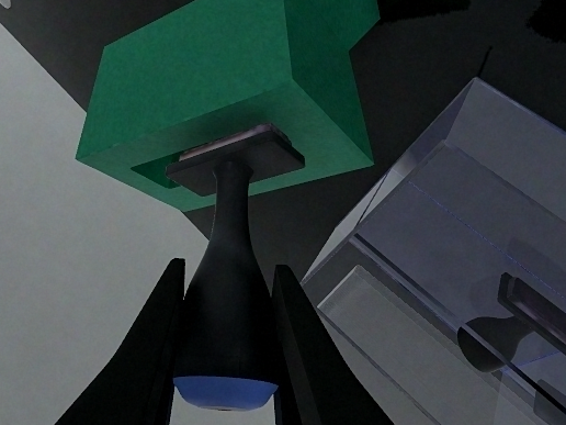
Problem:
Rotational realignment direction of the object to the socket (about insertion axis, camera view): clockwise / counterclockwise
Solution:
clockwise
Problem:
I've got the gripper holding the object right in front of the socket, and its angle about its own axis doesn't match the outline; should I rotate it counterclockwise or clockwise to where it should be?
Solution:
Rotate it 3° clockwise.
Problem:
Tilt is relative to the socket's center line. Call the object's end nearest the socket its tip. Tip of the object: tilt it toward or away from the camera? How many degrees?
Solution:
Toward, 2°
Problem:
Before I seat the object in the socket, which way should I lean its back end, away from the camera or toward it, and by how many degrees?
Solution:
Away from the camera, by 2 degrees.
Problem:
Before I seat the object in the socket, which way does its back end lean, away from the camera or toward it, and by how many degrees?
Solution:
Toward the camera, by 2 degrees.
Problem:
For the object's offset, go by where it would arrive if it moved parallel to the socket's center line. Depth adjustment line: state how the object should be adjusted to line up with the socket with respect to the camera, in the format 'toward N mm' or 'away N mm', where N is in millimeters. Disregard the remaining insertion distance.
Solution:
away 27 mm
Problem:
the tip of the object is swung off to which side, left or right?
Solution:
right
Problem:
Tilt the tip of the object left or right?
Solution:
Left
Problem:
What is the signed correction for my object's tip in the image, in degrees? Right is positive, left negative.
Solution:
-2°
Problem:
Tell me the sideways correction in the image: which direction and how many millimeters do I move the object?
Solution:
Left, 13 mm
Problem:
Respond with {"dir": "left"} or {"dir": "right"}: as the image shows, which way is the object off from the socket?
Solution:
{"dir": "right"}
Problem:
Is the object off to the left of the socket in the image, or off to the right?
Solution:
It's off to the right.
